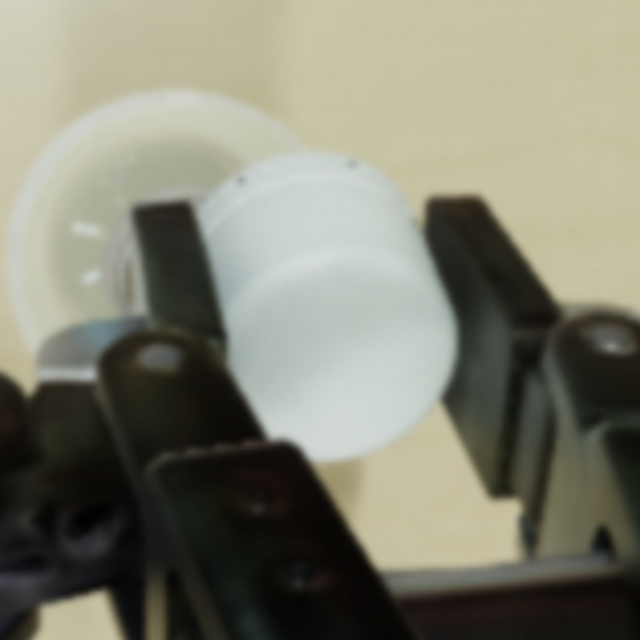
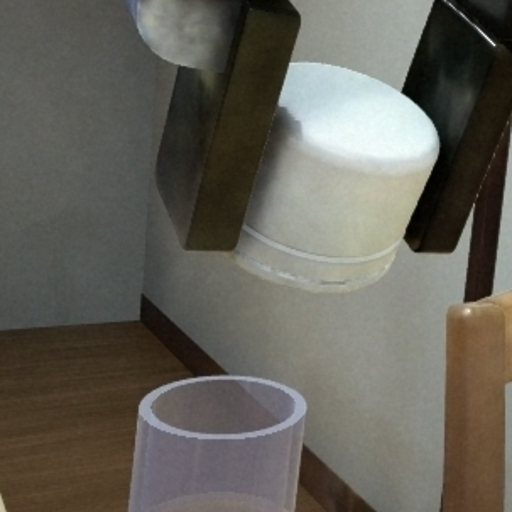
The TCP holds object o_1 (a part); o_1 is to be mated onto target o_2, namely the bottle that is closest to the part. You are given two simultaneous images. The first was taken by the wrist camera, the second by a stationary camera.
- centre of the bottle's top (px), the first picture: (198, 280)
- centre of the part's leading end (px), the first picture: (298, 260)
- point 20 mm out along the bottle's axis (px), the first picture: (206, 289)
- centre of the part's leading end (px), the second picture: (300, 230)
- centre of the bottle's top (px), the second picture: (225, 403)
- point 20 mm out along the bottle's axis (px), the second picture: (235, 277)
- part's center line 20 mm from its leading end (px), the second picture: (338, 125)
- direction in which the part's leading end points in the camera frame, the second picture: [-0.37, 0.80, 0.47]
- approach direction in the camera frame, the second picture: [-0.11, 0.98, 0.14]
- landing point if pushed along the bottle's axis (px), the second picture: (287, 386)
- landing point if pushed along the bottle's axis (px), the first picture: (275, 252)

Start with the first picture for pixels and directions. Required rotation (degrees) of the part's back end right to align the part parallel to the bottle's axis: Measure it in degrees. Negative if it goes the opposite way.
-3

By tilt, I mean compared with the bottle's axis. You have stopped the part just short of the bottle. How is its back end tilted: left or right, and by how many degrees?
Right, 3°

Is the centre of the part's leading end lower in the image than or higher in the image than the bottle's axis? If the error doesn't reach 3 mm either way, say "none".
higher

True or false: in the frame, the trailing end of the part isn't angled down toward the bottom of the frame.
False

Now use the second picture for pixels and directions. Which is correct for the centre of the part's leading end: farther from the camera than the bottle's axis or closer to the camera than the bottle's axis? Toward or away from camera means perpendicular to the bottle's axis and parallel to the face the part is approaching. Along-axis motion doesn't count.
farther

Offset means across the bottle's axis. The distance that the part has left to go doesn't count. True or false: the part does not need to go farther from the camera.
True

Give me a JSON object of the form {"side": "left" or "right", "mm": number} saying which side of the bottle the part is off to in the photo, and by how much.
{"side": "right", "mm": 9.4}
